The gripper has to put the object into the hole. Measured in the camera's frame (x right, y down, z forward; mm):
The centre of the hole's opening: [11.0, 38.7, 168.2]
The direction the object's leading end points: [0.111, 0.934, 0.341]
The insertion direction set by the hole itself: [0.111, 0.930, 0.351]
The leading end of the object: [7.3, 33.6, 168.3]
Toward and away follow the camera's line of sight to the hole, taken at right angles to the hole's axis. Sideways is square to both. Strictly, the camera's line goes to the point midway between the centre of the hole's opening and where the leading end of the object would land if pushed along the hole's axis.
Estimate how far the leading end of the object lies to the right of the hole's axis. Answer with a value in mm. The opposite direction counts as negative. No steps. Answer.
-3.1

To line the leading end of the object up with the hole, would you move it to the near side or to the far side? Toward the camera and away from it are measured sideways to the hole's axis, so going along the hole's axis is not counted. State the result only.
near side

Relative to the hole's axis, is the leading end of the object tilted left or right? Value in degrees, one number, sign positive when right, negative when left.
0

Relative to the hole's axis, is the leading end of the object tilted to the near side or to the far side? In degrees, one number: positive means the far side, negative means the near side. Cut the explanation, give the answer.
-1
